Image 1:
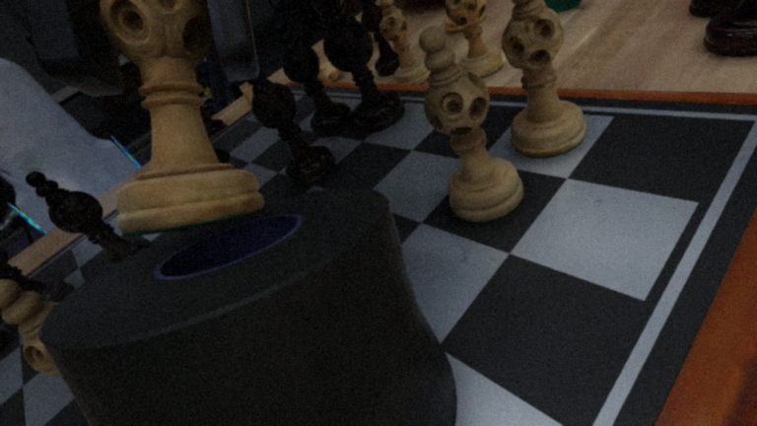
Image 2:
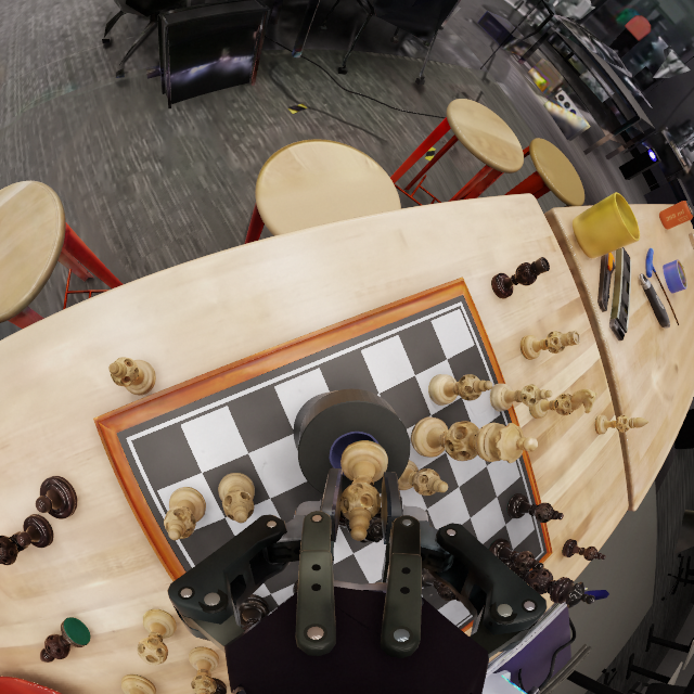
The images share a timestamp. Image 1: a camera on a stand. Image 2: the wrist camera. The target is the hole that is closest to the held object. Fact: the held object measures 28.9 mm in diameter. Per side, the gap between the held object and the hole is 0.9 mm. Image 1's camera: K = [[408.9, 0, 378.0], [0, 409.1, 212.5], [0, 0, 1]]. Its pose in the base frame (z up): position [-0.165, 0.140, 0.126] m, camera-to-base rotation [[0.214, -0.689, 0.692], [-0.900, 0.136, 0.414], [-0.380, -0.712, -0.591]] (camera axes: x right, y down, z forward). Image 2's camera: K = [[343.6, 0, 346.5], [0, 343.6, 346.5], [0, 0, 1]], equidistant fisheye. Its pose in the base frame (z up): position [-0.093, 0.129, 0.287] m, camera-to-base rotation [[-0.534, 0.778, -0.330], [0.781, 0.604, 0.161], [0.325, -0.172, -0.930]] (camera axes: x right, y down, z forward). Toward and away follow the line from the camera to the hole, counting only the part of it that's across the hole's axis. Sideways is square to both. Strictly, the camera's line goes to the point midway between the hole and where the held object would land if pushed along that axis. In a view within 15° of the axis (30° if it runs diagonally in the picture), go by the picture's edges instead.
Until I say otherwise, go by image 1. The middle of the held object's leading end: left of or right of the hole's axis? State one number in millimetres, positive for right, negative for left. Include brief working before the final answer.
Leading end at (197, 221), hole at (232, 242)
Gap along the axis ≈ 7.0 mm
Pushed straight in, it lands at (209, 250)
Its miss has a component of 24.1 px left
Scale that way ≈ 4.79 px/mm
Offset = 24.1 / 4.79 = 5.0 mm
Answer: -5.0
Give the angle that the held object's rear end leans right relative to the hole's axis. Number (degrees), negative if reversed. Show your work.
Leading end at (197, 221)
30 mm back along its center line: (168, 80)
If it were straight, that would be at (138, 81)
The difference has a component of 29.2 px right
At about 5.35 px/mm, that's 29.2 / 5.35 = 5.5 mm
Its rear end leans asin(5.5 / 30) = 11° that way, so its leading end points left
Answer: 11
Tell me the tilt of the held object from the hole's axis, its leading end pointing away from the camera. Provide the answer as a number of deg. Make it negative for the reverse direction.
-5
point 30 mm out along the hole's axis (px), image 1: (178, 110)
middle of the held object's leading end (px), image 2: (364, 458)
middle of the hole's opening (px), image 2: (355, 454)
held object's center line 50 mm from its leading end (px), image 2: (361, 512)
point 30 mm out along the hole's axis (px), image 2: (361, 477)
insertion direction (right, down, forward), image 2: [-0.09, -0.14, 0.99]
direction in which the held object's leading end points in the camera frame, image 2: [0.07, -0.26, 0.96]
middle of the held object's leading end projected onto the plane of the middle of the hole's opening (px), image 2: (363, 454)
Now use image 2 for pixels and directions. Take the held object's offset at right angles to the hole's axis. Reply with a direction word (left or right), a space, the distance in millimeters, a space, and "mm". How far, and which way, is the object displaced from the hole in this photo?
right 5.0 mm
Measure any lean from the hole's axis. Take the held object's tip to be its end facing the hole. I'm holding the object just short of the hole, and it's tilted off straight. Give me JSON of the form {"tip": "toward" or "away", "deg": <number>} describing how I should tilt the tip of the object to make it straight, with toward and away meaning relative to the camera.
{"tip": "away", "deg": 4}
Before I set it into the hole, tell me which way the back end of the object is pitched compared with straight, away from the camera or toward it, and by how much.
Away from the camera by 4°
